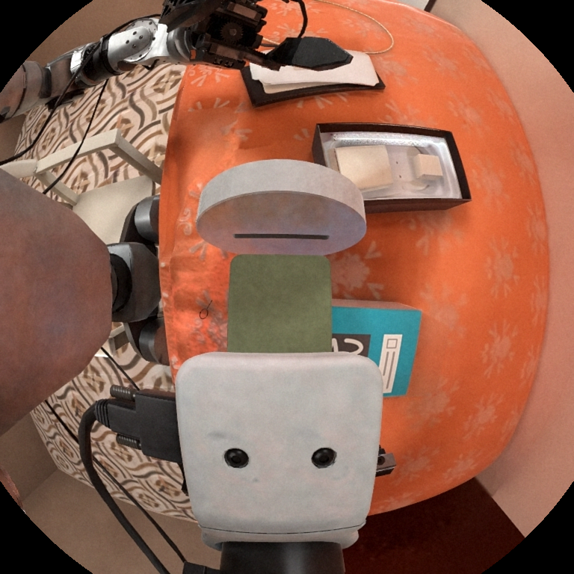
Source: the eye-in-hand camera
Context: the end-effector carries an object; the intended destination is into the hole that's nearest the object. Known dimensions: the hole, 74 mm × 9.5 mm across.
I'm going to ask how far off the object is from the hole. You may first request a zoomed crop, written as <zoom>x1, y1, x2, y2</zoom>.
<zoom>210, 210, 370, 370</zoom>
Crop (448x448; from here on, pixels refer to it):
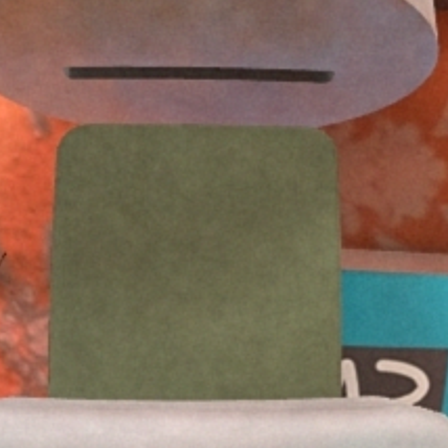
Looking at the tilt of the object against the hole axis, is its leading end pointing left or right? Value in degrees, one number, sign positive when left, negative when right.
0
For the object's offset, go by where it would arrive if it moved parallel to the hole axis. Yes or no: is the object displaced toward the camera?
Yes
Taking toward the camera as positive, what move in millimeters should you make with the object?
-2.8 mm
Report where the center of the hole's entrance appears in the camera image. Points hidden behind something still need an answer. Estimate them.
(198, 73)
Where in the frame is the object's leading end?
(197, 126)
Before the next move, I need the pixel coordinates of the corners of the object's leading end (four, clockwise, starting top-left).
(69, 121), (325, 124), (320, 133), (74, 130)
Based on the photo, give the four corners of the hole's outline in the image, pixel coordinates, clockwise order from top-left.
(60, 66), (336, 71), (329, 83), (67, 79)
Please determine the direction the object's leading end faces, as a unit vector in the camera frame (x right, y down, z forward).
[0.01, -0.98, 0.17]
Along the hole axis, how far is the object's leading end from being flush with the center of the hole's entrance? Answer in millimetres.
16.1 mm
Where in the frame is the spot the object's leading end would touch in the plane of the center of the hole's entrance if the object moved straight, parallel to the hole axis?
(198, 69)
